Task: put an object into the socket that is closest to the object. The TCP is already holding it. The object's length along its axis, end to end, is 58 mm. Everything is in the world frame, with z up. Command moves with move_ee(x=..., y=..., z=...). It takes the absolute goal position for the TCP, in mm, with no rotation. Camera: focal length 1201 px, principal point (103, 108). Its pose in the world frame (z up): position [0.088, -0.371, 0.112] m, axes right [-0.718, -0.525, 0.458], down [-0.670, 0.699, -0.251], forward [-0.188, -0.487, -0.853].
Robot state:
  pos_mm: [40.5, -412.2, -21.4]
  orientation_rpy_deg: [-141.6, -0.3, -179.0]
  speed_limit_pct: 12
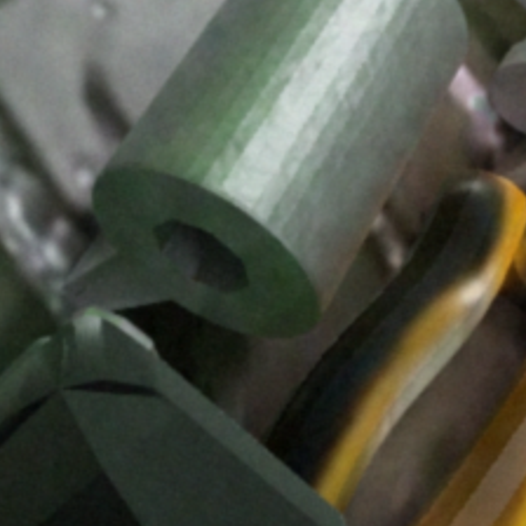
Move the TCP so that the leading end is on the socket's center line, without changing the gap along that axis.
move_ee(x=36.0, y=-412.2, z=-24.4)
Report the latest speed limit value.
12%
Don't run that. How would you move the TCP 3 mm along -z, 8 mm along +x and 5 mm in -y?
move_ee(x=48.5, y=-417.2, z=-24.4)
